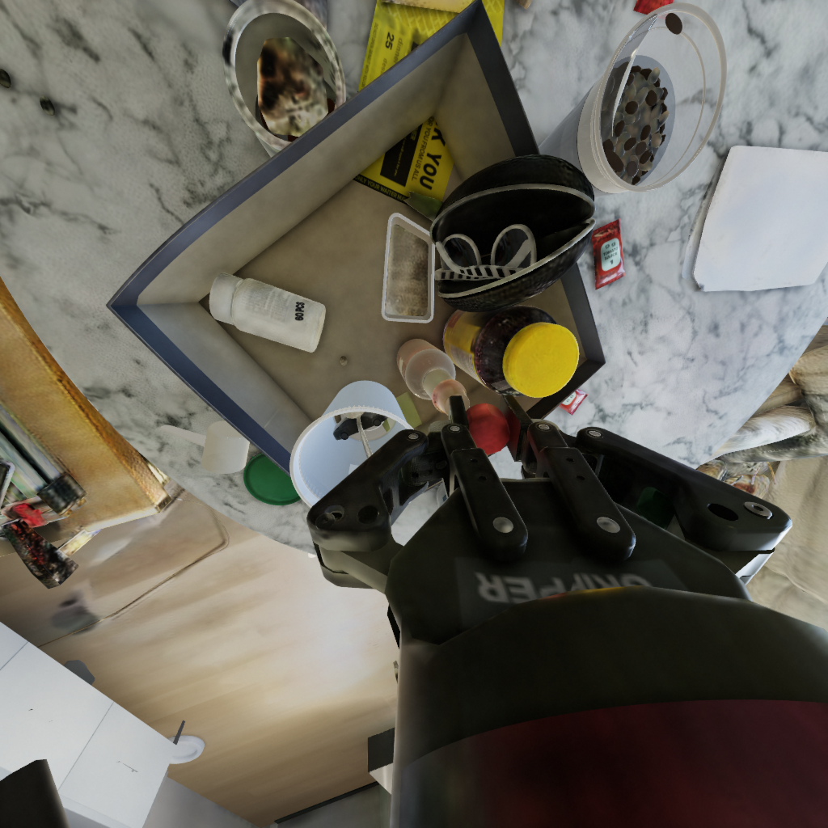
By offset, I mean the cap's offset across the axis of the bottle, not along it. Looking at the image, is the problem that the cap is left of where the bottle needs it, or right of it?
It's right of it.
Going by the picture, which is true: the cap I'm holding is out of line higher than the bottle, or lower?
higher
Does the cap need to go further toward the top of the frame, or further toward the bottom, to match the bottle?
Further toward the bottom
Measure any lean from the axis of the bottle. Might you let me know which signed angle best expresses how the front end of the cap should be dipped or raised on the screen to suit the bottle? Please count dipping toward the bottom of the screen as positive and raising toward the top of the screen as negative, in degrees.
+4.8°
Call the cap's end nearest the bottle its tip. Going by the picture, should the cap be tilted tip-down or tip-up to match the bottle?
tip-down
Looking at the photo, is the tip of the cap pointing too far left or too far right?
It's pointing too far right.
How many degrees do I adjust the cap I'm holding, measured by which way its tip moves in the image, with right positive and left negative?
-10.3°
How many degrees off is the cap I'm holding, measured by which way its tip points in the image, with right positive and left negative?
10.3°
